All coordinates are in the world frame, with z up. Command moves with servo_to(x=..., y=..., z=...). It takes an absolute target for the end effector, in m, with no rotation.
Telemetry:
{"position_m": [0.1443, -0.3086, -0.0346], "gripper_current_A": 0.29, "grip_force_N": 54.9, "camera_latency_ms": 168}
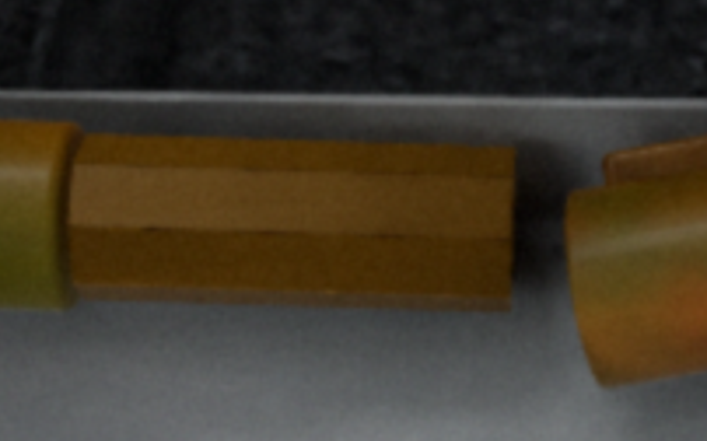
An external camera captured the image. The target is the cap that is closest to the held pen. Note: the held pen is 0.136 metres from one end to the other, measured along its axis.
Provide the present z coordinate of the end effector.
-0.0346

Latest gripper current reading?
0.29 A
